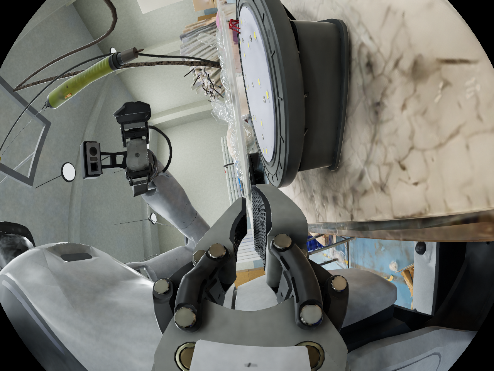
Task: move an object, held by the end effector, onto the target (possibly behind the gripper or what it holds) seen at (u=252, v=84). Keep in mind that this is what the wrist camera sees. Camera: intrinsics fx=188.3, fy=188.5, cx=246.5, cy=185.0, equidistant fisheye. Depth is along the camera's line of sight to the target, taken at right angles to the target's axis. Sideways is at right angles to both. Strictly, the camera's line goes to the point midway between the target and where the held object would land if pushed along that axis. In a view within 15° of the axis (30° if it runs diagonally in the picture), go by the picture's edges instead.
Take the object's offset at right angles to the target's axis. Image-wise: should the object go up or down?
Up

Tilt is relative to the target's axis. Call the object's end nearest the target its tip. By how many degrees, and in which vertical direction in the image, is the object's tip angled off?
2° down
